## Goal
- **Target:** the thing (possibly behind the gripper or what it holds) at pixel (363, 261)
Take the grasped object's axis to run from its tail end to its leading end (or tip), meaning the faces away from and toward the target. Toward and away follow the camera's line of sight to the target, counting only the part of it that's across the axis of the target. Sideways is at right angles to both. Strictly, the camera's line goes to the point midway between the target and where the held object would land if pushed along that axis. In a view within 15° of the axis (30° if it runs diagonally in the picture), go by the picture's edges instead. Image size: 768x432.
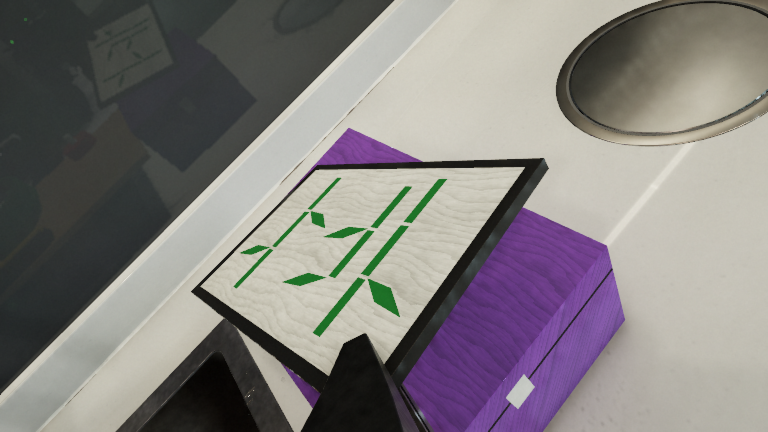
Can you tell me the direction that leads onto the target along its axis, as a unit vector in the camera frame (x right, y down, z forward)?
[0.47, 0.54, 0.70]
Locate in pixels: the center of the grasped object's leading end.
(335, 246)
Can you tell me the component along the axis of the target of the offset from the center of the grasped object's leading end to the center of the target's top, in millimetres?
41
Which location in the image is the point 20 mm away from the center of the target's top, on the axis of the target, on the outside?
(346, 245)
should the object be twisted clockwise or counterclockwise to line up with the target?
clockwise
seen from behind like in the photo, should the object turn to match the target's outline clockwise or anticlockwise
clockwise
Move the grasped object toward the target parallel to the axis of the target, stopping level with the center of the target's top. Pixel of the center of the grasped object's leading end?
(373, 280)
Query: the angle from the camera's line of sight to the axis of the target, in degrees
43
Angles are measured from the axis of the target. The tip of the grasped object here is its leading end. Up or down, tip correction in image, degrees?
Up 7°
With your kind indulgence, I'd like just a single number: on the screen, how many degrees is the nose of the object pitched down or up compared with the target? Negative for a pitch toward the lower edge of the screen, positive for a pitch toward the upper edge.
-7°
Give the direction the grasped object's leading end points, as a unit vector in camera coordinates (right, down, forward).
[0.52, 0.71, 0.47]
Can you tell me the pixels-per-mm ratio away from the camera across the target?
1.2
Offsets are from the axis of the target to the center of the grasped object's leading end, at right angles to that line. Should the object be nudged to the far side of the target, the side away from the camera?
Yes
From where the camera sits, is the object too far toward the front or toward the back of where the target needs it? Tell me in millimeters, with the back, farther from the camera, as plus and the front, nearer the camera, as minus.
-17 mm
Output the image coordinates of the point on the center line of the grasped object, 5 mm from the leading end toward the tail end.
(330, 240)
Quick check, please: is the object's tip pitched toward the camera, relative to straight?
Yes
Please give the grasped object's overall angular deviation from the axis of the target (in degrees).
16
